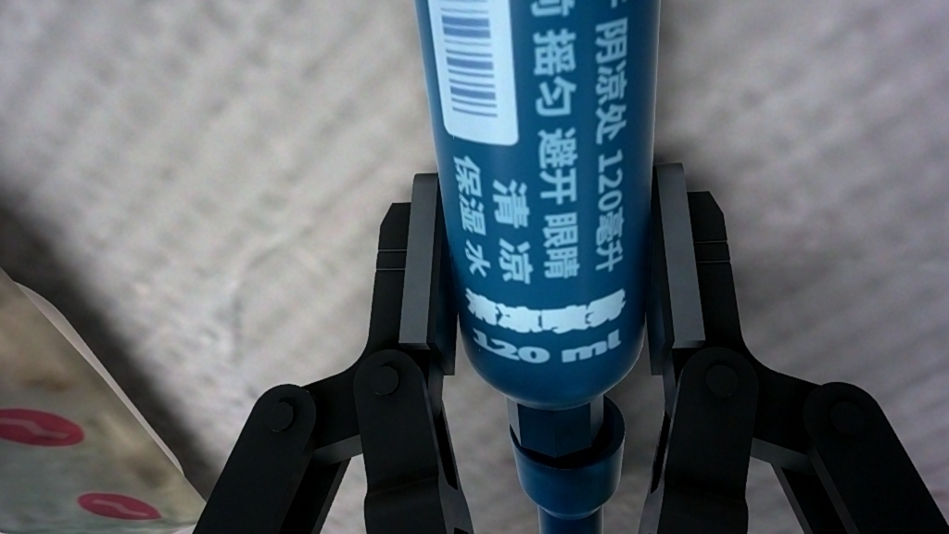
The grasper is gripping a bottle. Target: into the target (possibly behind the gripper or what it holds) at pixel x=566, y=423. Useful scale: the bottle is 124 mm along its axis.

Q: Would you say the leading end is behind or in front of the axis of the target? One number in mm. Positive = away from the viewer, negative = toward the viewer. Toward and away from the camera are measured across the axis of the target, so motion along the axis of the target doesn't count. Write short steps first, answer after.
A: Leading end at (555, 421), target at (566, 423)
Gap along the axis ≈ 3.0 mm
Pushed straight in, it lands at (556, 430)
Its miss has a component of 6.7 px toward the viewer
Scale that way ≈ 3.08 px/mm
Offset = 6.7 / 3.08 = 2.2 mm
Final answer: -2.2
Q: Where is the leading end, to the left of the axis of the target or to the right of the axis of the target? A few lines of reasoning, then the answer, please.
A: Leading end at (555, 421), target at (566, 423)
Gap along the axis ≈ 3.0 mm
Pushed straight in, it lands at (556, 430)
Its miss has a component of 10.9 px to the left
Scale that way ≈ 4.14 px/mm
Offset = 10.9 / 4.14 = 2.6 mm
Final answer: left
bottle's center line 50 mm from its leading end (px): (547, 243)
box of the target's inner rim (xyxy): [518, 389, 615, 461]
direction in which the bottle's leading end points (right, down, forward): [0.10, 0.83, 0.54]
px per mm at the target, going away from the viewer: 3.0
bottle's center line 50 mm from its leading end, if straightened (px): (545, 243)
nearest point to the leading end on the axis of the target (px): (566, 414)
